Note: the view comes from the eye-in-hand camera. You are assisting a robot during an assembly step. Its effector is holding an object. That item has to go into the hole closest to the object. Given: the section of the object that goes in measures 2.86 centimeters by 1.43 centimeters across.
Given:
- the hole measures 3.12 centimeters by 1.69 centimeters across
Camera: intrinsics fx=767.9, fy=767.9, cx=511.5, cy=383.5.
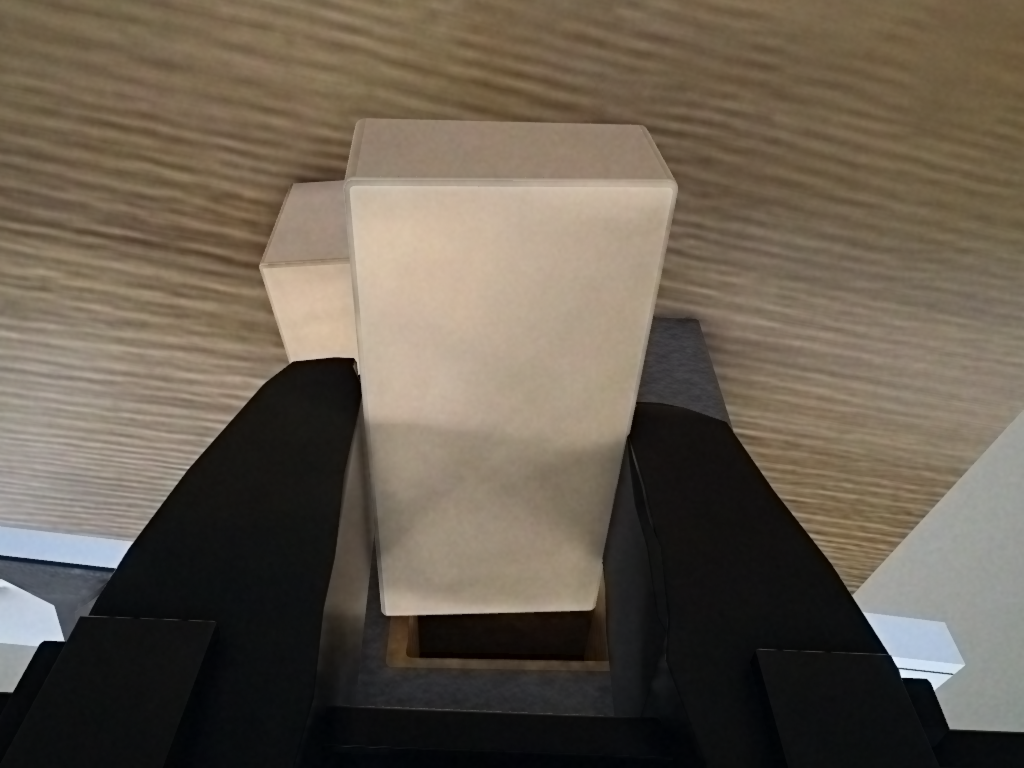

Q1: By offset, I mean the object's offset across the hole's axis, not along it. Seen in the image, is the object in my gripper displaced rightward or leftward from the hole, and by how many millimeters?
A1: Leftward, 4 mm
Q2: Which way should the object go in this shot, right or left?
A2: It should go right.
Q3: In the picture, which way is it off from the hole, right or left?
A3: left
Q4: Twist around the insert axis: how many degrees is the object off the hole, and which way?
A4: 5°, counterclockwise
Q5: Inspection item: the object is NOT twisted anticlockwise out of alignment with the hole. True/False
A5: False
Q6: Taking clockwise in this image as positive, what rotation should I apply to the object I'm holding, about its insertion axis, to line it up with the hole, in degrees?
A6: +5°
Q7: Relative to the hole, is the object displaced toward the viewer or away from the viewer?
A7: Toward the viewer
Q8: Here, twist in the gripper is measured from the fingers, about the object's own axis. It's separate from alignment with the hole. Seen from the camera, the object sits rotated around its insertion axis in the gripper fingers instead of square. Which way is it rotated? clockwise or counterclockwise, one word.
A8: counterclockwise
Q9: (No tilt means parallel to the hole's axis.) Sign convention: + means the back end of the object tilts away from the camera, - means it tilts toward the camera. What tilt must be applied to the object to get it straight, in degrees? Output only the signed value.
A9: -3
